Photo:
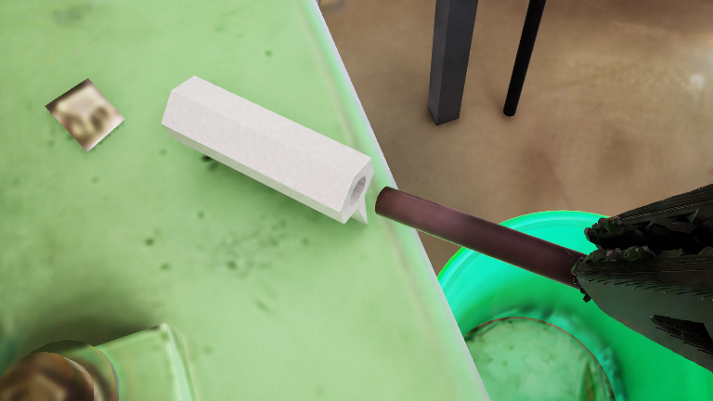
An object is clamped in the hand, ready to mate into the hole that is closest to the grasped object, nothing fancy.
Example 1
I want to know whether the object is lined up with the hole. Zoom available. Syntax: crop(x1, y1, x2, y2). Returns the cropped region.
crop(320, 130, 490, 300)
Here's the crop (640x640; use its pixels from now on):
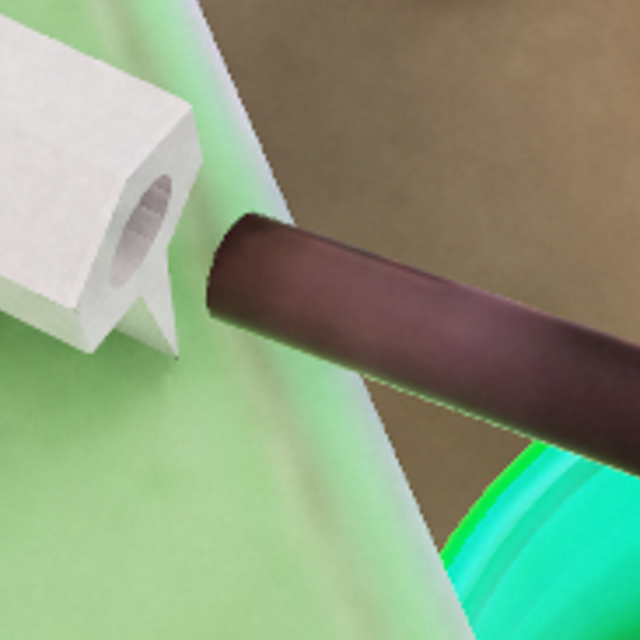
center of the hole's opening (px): (141, 231)
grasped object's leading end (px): (236, 267)
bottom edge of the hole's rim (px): (113, 289)
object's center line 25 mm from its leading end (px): (586, 392)
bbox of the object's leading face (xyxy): [205, 211, 265, 322]
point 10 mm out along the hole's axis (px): (272, 294)
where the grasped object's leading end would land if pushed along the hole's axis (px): (137, 219)
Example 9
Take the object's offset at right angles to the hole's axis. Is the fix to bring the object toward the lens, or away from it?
Away from the lens, 2.2 mm.
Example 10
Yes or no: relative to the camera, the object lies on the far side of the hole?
No
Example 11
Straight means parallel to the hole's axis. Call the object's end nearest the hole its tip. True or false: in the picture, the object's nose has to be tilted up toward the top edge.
True
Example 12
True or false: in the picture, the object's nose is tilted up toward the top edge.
False
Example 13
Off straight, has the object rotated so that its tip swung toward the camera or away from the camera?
Away from the camera
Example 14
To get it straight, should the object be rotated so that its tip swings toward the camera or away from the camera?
Toward the camera
